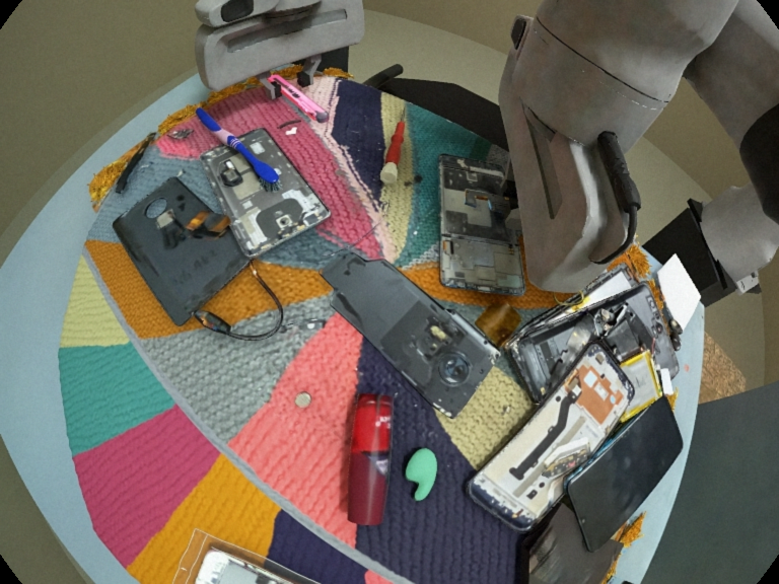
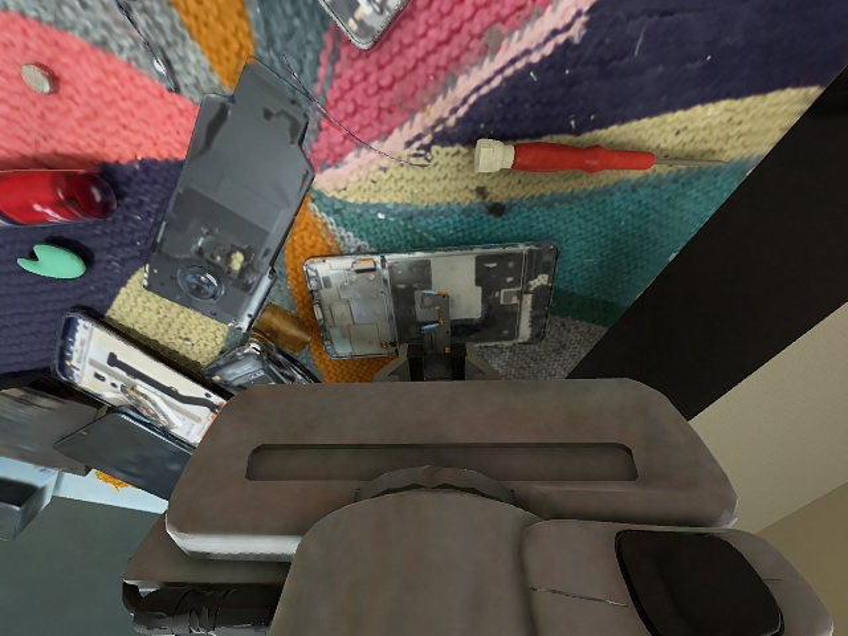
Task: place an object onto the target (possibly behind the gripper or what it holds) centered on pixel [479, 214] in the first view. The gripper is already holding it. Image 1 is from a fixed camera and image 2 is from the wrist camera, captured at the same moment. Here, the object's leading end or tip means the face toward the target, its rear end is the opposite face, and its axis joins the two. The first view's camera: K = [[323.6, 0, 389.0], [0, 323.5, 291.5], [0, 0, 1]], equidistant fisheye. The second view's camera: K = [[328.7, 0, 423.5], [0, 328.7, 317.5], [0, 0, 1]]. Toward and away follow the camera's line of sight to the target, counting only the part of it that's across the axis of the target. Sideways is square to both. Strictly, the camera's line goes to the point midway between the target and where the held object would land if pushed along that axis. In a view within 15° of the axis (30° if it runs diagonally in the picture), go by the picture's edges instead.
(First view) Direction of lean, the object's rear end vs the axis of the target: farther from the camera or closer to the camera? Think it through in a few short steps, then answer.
If it were straight, the object would be seen about 47° from end-on
It's seen about 44° from end-on
Its rear end leans 47 - 44 = 3° closer to the camera, so its leading end points farther from the camera
So: closer
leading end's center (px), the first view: x=499, y=204
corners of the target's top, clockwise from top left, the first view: x=437, y=151, x=505, y=165, x=526, y=296, x=439, y=285
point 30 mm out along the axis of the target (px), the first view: x=491, y=193
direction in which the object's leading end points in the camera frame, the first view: [-0.09, 0.35, 0.93]
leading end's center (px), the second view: x=436, y=338
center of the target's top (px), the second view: x=433, y=306
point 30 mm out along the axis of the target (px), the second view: x=436, y=332
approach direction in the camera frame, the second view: [-0.03, -0.52, 0.85]
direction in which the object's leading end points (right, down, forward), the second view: [0.03, -0.52, 0.86]
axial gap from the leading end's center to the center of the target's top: 18.0 mm
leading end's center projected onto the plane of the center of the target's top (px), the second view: x=435, y=323
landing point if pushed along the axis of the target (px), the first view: x=492, y=216
